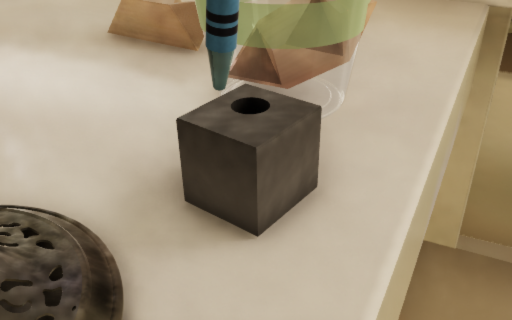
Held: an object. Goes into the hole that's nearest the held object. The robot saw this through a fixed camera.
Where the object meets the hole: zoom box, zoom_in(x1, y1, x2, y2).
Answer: zoom_in(130, 0, 320, 190)
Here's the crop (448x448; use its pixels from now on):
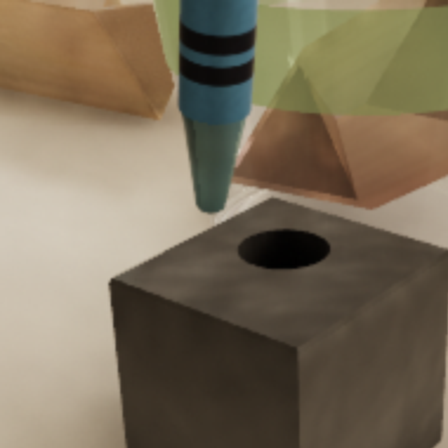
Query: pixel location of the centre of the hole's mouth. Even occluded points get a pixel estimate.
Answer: (283, 248)
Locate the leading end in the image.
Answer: (210, 207)
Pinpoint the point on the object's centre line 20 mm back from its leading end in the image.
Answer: (217, 42)
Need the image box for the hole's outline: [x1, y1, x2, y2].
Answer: [237, 229, 330, 269]
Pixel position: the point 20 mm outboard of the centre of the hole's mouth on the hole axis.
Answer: (280, 85)
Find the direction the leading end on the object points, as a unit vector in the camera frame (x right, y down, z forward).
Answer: [-0.08, 0.76, 0.65]
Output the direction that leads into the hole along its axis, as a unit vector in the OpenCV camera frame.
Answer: [0.02, 0.85, 0.52]
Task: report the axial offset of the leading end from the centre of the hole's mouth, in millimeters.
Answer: 7.5 mm
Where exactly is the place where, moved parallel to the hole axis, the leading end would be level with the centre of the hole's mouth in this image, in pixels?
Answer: (213, 267)
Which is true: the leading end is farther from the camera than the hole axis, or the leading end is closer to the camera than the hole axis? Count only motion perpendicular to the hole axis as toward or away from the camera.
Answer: closer
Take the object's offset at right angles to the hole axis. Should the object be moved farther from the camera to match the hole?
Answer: Yes
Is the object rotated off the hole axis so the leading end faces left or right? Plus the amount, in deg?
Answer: left, 5°
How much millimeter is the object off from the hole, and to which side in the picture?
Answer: 8.3 mm to the left
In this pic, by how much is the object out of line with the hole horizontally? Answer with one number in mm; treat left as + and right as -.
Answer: +8.3 mm
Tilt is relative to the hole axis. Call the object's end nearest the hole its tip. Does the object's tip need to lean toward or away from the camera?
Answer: It needs to lean toward the camera.
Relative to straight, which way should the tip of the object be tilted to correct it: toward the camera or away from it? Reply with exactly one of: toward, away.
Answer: toward
